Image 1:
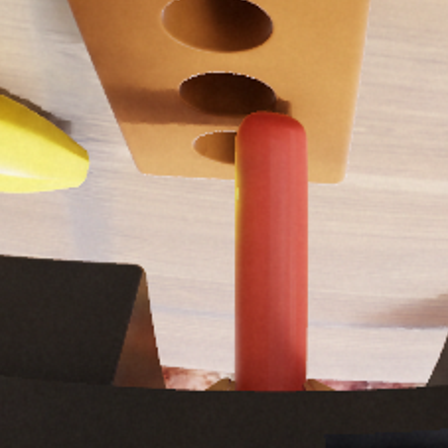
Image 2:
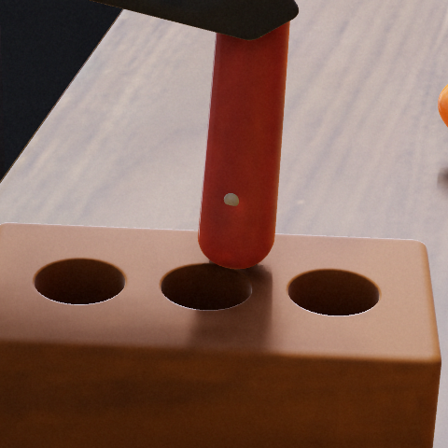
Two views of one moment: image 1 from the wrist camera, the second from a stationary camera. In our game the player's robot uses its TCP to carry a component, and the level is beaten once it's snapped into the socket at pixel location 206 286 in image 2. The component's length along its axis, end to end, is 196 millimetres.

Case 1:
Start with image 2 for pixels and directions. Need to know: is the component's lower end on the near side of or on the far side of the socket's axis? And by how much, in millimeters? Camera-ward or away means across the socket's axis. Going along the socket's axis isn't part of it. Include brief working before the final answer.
Image 2: leading end at [234, 260], socket at [206, 286]
Image 1: leading end at [271, 117], socket at [227, 95]
Let g be the gap along the axis, d the offset away from image 2's camera, and s the offset to the right in image 2
s ≈ 6.0 mm
In image 2 it looks 6.0 mm out along the axis: 0.87 g + 0.5 d = 6.0
In image 1 it looks 9.7 mm across the axis (right is positive): 0.99 d + 0.12 s = 9.7
Solving: g = 1.7 mm, d = 9.1 mm
=> 9.1 mm to the far side
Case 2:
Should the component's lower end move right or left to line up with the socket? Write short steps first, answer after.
Leading end at [234, 260], socket at [206, 286]
Gap along the axis ≈ 1.7 mm
Pushed straight in, it lands at [234, 267]
Its miss has a component of 27.3 px right
Scale that way ≈ 4.52 px/mm
Offset = 27.3 / 4.52 = 6.0 mm
=> Left
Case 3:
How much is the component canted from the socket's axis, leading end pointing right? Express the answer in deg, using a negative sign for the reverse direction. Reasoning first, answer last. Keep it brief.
Leading end at [234, 260]
30 mm back along its center line: [241, 140]
If it were straight, that would be at [238, 139]
The difference has a component of 3.0 px right
At about 4.65 px/mm, that's 3.0 / 4.65 = 0.6 mm
Its tail end leans asin(0.6 / 30) = 1° that way, so its leading end points left
=> -1
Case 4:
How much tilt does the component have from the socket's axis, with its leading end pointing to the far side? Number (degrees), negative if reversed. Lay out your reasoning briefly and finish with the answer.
Leading end at [234, 260]
30 mm back along its center line: [241, 140]
If it were straight, that would be at [238, 139]
The difference has a component of 1.4 px to the near side
At about 2.02 px/mm, that's 1.4 / 2.02 = 0.7 mm
Its tail end leans asin(0.7 / 30) = 1° that way, so its leading end points to the far side
=> 1
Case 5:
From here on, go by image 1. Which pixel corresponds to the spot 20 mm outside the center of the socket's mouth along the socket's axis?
[219, 185]
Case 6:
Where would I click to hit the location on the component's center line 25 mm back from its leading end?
[261, 229]
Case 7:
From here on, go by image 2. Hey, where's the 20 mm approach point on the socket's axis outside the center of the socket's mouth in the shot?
[208, 205]
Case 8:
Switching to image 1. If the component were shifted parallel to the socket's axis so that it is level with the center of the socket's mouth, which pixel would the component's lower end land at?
[271, 110]
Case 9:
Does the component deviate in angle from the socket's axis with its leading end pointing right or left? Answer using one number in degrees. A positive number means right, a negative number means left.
1
